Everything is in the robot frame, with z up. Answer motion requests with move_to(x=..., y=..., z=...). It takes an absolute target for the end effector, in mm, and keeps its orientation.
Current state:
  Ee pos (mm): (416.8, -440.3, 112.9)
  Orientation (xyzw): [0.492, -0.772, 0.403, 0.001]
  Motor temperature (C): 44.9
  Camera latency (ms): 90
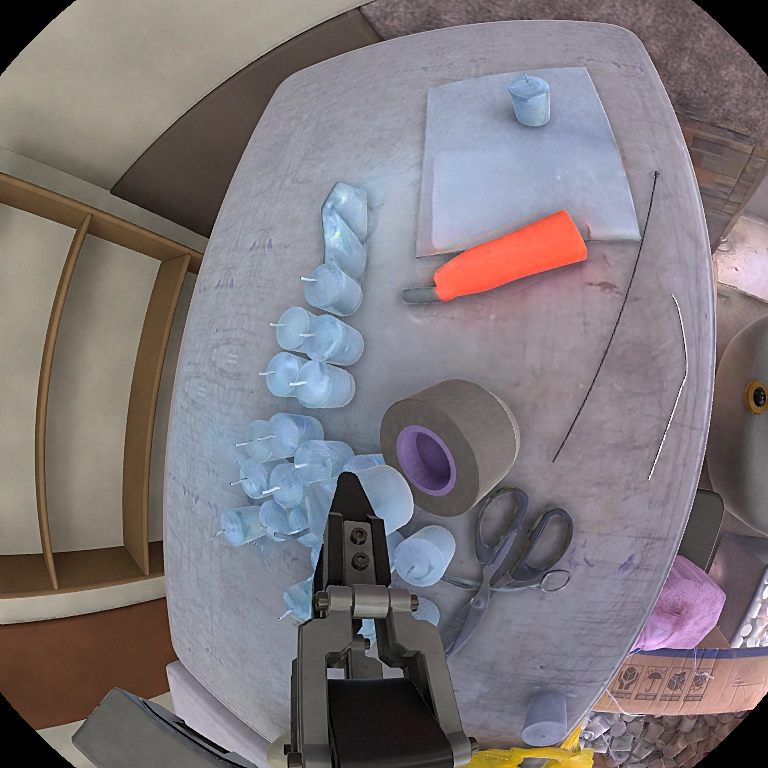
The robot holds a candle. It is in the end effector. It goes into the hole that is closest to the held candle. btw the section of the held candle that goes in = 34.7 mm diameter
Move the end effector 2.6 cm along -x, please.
move_to(x=390.8, y=-440.3, z=112.9)
